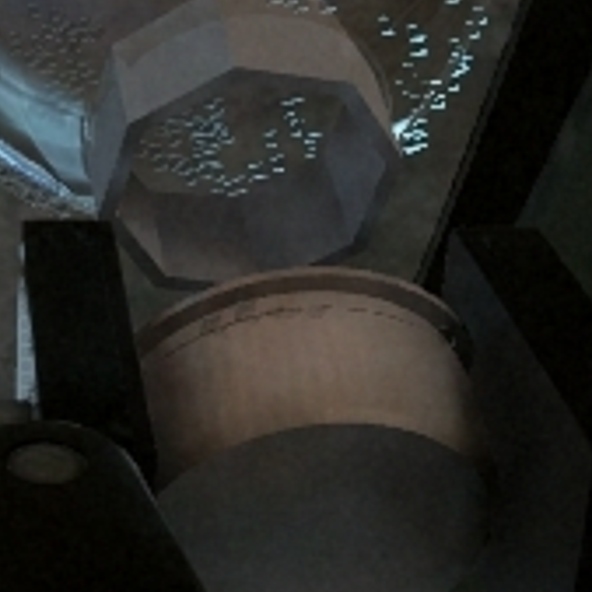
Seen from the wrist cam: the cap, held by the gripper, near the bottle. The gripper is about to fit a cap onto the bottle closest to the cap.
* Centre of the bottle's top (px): [249, 189]
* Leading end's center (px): [281, 403]
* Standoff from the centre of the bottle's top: 17 mm
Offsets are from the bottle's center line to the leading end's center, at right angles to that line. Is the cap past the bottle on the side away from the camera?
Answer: Yes
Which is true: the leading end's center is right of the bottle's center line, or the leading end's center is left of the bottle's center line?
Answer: Left
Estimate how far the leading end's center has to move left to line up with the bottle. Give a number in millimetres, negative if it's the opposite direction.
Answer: -2
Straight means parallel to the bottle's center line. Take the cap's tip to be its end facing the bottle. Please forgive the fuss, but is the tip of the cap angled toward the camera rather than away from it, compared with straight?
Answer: Yes
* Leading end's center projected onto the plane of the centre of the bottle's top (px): [244, 260]
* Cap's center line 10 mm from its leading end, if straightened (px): [306, 500]
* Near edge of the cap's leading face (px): [245, 270]
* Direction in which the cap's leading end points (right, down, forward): [-0.08, -0.67, 0.73]
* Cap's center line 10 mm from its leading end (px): [307, 504]
